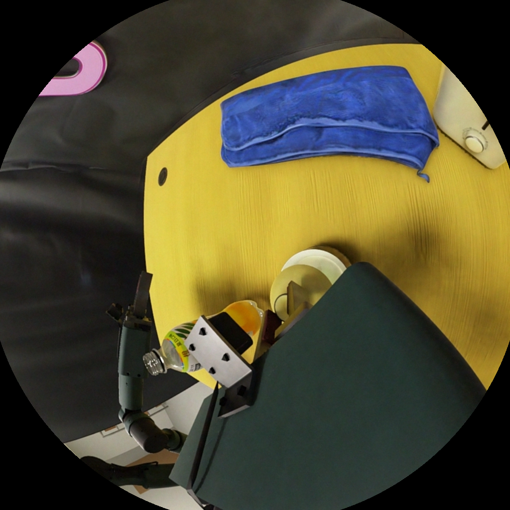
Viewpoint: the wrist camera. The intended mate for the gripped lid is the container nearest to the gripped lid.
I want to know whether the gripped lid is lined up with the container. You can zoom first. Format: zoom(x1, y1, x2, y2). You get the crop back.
zoom(230, 210, 370, 350)
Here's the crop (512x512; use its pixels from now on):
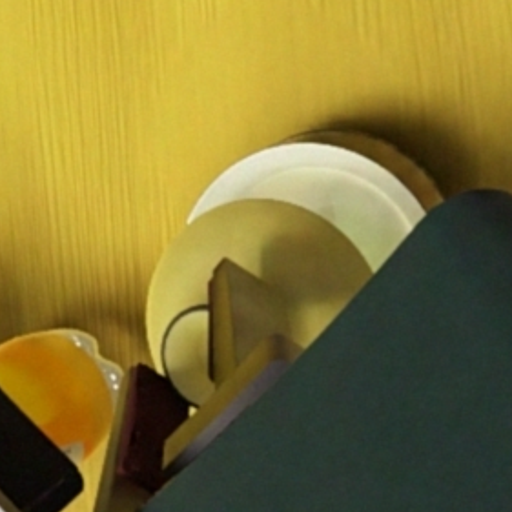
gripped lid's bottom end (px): (260, 331)
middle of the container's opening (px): (304, 288)
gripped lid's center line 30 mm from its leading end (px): (210, 359)
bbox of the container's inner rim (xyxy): [181, 148, 442, 415]
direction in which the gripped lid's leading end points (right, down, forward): [0.62, -0.02, 0.79]
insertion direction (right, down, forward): [0.56, -0.08, 0.83]
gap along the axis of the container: 27 mm
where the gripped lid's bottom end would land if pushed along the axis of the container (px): (289, 305)

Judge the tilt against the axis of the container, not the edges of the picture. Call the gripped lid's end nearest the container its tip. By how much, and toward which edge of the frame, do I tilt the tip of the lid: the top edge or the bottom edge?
3° toward the top edge

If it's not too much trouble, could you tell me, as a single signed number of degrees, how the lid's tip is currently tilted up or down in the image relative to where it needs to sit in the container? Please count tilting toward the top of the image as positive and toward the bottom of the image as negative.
-3°

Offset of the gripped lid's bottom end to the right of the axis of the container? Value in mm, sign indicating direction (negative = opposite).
-4

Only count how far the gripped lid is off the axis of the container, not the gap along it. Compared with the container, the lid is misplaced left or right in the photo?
Left

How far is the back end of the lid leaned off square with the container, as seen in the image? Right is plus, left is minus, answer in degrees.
-4°

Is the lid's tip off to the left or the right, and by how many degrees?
The right, 4°

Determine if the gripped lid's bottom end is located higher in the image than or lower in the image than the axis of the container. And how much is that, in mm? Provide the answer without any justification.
lower, 6 mm

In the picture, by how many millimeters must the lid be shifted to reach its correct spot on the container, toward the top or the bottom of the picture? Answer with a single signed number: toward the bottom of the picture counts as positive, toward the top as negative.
-6 mm
